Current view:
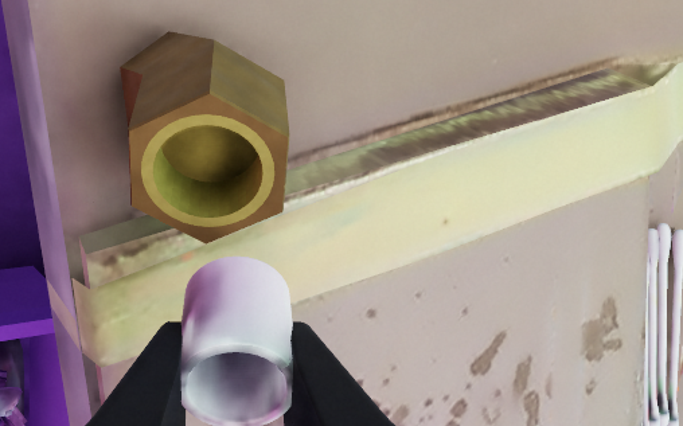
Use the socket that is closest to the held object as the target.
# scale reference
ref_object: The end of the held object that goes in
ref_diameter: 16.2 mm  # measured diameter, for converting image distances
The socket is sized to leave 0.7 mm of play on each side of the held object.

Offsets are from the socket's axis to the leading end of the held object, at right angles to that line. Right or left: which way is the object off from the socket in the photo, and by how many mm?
Right, 5 mm
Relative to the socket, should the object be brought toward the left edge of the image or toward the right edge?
It should be brought toward the left edge.
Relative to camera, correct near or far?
Near
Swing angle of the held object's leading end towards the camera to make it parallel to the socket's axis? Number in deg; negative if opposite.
-0.8
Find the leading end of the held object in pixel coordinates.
(237, 295)
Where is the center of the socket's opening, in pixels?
(207, 173)
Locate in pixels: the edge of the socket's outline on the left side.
(152, 170)
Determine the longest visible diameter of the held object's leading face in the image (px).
104 px
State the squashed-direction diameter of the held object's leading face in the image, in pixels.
78 px
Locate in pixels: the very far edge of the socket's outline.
(206, 217)
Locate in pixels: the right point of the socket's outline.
(262, 175)
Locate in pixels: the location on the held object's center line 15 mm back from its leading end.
(236, 373)
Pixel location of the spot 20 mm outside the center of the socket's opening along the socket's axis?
(201, 253)
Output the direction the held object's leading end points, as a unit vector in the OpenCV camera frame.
[0.03, -0.49, 0.87]
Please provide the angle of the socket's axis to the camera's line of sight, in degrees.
33.2°
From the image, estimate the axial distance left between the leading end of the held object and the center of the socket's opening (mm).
14 mm
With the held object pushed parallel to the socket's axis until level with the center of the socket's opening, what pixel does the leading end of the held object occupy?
(237, 239)
